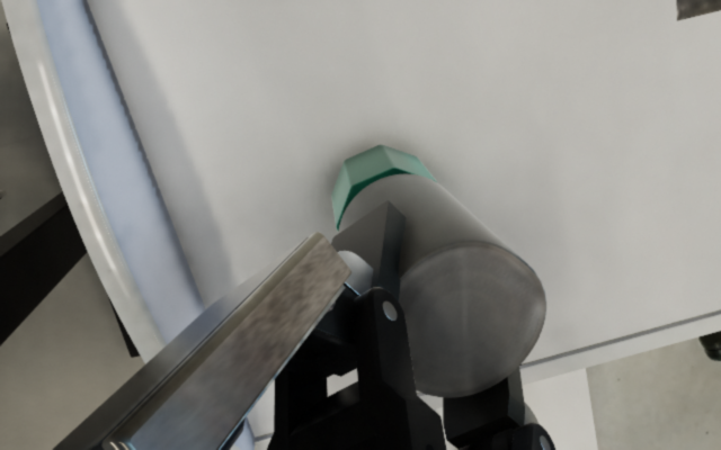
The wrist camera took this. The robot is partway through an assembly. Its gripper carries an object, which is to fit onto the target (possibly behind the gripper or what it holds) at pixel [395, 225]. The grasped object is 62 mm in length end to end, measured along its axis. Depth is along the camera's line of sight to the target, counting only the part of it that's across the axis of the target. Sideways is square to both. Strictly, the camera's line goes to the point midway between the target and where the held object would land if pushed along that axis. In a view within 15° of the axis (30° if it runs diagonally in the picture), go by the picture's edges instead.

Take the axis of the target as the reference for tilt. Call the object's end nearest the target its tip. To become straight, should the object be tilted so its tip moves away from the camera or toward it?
It should be tilted so its tip moves away from the camera.
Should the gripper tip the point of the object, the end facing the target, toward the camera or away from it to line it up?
Away from it
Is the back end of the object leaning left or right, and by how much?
Right, 5°
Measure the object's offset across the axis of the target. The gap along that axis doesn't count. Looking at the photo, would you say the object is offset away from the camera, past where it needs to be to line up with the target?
Yes
